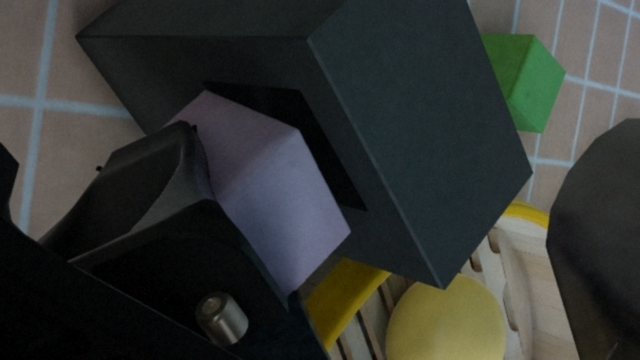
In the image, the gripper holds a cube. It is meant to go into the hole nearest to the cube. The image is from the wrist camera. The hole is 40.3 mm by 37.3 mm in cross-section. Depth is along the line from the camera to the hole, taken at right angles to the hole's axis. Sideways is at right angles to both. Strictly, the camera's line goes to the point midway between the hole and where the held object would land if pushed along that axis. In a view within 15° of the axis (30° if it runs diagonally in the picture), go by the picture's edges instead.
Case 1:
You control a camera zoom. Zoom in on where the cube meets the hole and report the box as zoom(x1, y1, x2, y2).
zoom(200, 10, 470, 280)
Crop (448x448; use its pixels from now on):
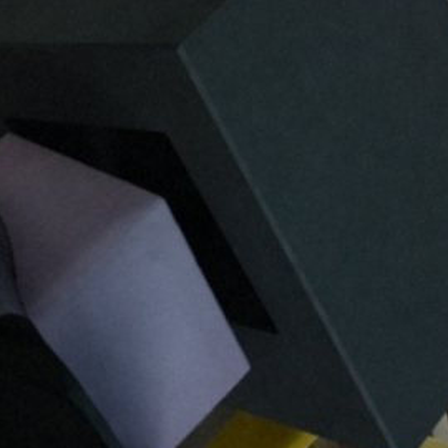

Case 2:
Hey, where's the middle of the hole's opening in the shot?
[136, 223]

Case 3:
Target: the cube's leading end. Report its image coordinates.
[130, 246]

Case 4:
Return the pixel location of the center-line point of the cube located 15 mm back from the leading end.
[60, 313]

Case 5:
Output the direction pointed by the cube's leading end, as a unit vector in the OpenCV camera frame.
[0.66, -0.67, 0.35]

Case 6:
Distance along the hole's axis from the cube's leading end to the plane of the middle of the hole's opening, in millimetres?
2.2 mm

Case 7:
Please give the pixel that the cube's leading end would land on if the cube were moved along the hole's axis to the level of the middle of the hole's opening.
[140, 236]

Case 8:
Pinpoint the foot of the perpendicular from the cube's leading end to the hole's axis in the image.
[126, 232]

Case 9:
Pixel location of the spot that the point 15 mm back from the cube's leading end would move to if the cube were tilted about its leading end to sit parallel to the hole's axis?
[64, 313]

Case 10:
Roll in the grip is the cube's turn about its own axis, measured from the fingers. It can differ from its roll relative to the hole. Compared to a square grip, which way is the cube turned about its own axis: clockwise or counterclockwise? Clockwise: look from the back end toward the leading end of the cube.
clockwise

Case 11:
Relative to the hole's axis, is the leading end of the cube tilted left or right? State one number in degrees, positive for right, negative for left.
1

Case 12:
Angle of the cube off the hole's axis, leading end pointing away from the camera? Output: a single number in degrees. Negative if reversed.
-4

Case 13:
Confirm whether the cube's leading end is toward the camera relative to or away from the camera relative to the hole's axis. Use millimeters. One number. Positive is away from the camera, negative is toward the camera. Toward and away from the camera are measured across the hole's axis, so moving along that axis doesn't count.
2.5

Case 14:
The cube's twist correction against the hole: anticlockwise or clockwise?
The twist correction is anticlockwise.

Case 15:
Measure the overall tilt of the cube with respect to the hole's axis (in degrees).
4 degrees
